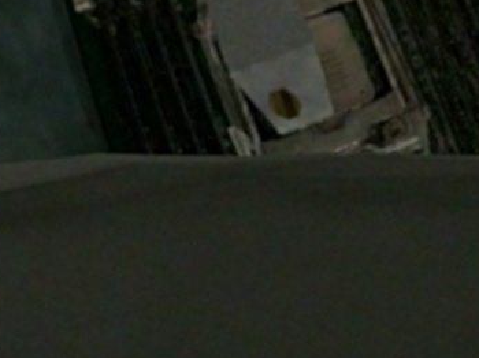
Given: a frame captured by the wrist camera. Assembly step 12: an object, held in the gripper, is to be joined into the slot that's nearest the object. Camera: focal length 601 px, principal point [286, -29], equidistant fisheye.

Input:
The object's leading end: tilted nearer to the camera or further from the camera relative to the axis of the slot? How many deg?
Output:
0.8° nearer

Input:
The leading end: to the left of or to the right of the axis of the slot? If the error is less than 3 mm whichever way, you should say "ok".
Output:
Left

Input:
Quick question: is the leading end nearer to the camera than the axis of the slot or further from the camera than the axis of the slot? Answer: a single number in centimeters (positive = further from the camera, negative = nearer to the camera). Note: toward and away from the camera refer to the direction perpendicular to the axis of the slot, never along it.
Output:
-1.30

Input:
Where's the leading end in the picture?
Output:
[243, 136]

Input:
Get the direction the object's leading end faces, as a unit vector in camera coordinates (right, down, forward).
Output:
[-0.42, -0.81, 0.40]

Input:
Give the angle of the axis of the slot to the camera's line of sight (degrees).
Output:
76.7

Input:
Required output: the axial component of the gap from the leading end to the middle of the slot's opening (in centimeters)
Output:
0.70

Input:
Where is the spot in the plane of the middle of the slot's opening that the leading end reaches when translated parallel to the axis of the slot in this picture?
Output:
[235, 110]
